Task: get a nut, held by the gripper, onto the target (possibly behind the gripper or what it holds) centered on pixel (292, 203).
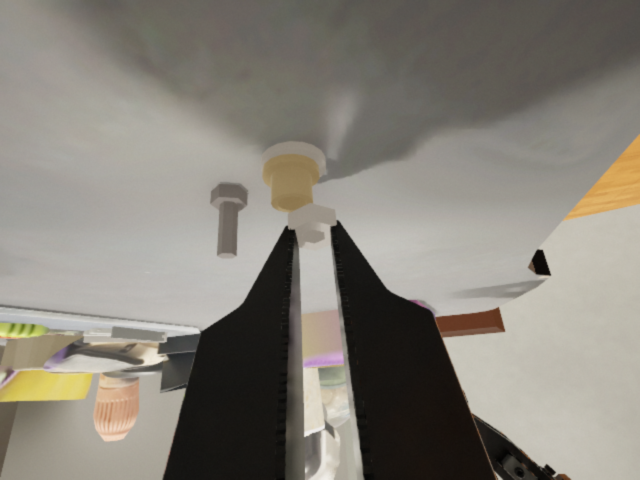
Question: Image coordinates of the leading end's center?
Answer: (312, 219)
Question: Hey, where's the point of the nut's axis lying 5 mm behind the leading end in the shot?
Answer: (313, 236)
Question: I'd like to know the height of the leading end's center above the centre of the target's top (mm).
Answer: 2.7
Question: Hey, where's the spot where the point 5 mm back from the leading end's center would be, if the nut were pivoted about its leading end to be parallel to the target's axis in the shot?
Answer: (313, 238)
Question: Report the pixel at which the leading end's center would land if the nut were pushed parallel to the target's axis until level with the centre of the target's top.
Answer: (311, 209)
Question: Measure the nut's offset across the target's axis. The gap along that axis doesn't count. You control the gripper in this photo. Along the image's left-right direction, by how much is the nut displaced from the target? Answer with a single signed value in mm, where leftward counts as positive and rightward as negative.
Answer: -4.6 mm
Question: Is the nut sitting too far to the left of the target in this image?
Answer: No
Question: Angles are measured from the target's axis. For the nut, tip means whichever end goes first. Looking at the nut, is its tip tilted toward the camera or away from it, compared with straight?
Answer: away
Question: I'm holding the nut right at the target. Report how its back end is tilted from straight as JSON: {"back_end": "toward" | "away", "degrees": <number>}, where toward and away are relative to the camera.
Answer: {"back_end": "toward", "degrees": 12}
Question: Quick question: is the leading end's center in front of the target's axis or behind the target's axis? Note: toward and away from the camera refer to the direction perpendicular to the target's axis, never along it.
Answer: Behind
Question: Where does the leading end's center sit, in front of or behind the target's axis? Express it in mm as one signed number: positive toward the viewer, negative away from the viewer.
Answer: -3.8
